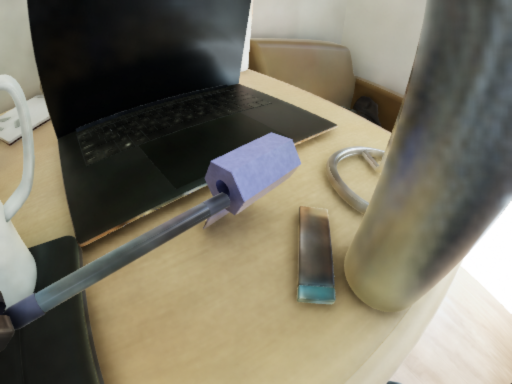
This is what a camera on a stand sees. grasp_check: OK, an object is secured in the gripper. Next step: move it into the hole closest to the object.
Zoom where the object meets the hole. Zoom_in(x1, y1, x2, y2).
zoom_in(180, 140, 280, 240)
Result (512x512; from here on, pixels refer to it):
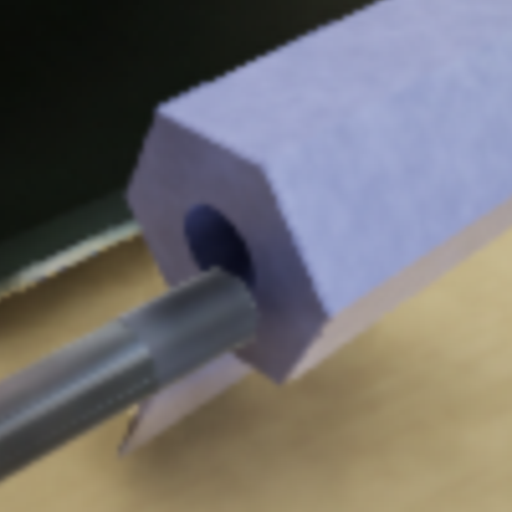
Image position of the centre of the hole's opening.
(218, 252)
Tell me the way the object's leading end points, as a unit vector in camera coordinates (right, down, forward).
[0.65, -0.38, 0.66]
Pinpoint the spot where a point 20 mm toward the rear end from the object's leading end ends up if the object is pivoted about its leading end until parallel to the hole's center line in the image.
(93, 391)
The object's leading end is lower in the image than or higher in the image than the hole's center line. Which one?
Lower
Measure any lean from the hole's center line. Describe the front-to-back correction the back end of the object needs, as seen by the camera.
Leaning away from the camera
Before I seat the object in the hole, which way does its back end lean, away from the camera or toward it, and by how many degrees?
Toward the camera, by 5 degrees.
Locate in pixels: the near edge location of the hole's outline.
(241, 236)
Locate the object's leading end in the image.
(235, 302)
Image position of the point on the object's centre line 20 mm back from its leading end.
(94, 379)
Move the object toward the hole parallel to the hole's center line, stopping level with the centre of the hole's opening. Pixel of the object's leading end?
(251, 292)
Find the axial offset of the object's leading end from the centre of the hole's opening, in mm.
2.4
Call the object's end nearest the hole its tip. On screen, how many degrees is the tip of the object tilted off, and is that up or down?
3°, down
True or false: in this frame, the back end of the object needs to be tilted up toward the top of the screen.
False
